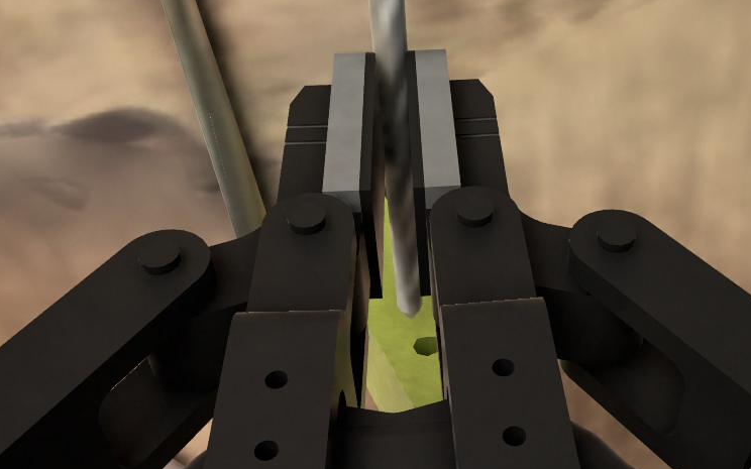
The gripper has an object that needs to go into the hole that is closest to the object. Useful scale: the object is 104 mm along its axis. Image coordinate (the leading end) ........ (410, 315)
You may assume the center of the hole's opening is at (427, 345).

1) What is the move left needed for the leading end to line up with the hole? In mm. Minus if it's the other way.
-2
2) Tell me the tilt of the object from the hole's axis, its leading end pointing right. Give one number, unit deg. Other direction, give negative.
-4.9
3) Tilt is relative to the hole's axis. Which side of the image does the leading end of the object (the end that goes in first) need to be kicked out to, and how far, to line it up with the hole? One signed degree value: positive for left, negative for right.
-4.9°
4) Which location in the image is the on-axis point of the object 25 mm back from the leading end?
(403, 222)
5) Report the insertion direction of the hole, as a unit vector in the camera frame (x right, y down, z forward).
[0.08, 0.71, 0.70]
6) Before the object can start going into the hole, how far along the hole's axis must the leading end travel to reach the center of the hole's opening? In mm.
10 mm
